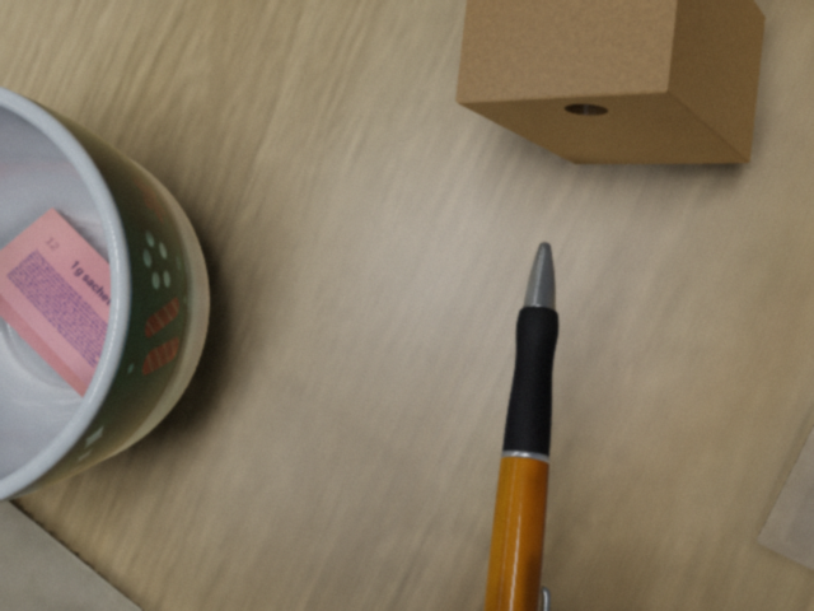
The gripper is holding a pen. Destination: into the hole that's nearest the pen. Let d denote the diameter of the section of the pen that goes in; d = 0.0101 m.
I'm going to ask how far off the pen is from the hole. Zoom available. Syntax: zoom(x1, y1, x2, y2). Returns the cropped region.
zoom(434, 50, 814, 430)
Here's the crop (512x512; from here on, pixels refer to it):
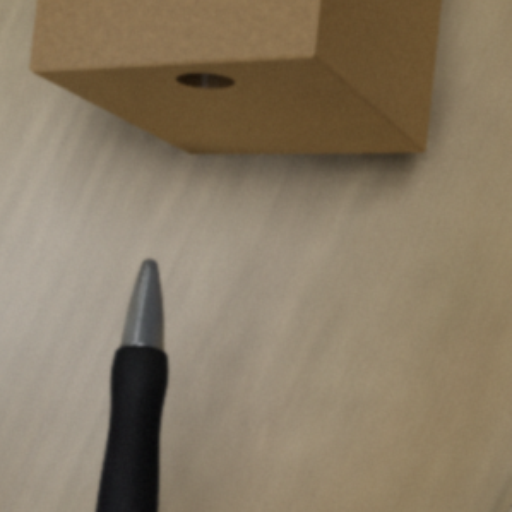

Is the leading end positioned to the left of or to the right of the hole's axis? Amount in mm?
6.4 mm left

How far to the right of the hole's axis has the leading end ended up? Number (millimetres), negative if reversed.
-6.4

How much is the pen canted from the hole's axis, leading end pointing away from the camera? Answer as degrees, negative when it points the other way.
15

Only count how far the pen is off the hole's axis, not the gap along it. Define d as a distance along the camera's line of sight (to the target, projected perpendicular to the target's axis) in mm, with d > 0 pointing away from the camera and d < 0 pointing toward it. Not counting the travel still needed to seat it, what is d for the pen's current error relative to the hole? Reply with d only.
-9.0

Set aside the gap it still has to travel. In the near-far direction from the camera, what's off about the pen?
It's too near the camera.

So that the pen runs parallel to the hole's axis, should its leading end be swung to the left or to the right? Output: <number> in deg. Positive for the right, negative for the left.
1

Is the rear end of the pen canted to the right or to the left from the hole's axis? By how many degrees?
1 degree right
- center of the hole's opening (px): [205, 80]
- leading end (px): [150, 261]
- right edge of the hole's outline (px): [234, 83]
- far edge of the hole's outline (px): [204, 88]
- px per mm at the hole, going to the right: 5.4
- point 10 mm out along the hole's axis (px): [199, 133]
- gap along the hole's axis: 36.0 mm
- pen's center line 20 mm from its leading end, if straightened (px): [138, 370]
